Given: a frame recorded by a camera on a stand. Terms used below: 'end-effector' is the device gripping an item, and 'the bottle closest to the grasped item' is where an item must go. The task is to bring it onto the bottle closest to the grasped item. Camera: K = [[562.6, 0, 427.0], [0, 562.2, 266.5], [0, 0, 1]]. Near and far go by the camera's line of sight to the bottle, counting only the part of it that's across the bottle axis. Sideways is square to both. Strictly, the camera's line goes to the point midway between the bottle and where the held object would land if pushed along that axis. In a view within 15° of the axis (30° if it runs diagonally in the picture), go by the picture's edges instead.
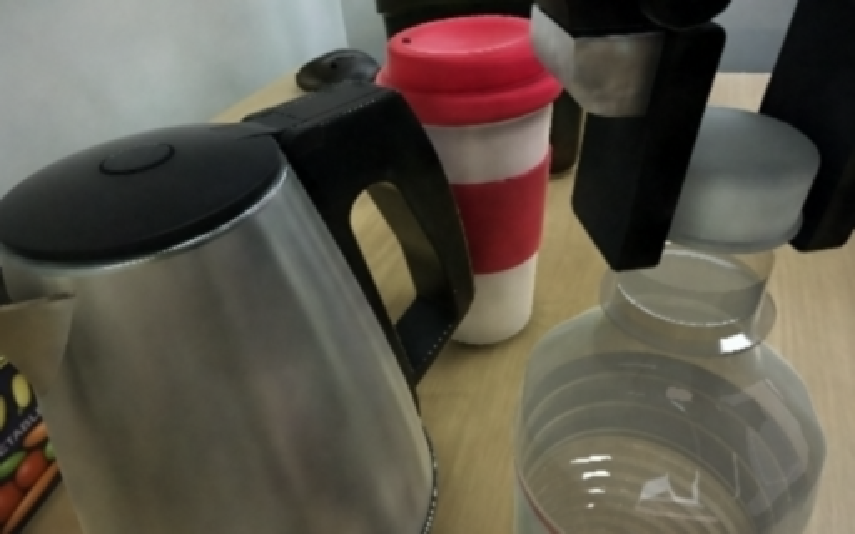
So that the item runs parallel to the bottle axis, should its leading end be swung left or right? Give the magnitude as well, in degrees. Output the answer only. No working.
right, 5°
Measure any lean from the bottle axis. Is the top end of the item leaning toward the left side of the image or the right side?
Right side
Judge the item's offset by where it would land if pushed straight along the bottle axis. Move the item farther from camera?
No
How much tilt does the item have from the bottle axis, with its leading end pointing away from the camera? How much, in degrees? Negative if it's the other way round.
1
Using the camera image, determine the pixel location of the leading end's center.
(703, 203)
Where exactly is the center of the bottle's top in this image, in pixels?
(687, 280)
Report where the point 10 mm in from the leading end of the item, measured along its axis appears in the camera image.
(720, 150)
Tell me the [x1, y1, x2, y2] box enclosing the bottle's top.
[615, 242, 764, 326]
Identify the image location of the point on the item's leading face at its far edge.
(711, 165)
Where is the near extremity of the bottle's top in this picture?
(677, 323)
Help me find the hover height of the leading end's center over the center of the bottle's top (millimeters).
15.1 mm
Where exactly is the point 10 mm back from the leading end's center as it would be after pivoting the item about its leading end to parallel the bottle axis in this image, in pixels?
(715, 148)
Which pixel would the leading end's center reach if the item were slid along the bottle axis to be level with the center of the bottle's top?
(687, 273)
